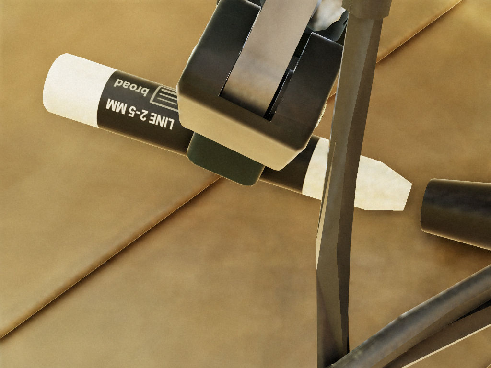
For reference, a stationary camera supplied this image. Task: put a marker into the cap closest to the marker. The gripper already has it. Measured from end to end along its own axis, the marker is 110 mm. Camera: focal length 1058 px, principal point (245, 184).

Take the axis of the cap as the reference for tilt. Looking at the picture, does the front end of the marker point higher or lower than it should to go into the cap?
lower
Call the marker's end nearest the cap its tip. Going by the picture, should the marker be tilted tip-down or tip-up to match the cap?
tip-up
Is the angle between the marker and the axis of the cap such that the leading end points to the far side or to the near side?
Far side
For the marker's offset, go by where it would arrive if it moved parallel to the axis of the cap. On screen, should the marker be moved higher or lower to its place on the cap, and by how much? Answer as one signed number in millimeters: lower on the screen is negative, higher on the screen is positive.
-1.2 mm
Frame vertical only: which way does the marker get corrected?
Toward the bottom
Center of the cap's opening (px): (428, 204)
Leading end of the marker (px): (407, 197)
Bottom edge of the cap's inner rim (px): (423, 230)
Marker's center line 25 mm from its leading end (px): (324, 169)
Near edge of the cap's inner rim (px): (423, 204)
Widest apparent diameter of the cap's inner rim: 52 px
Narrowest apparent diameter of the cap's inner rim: 10 px
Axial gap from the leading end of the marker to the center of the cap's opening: 5.8 mm
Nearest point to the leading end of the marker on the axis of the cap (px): (408, 201)
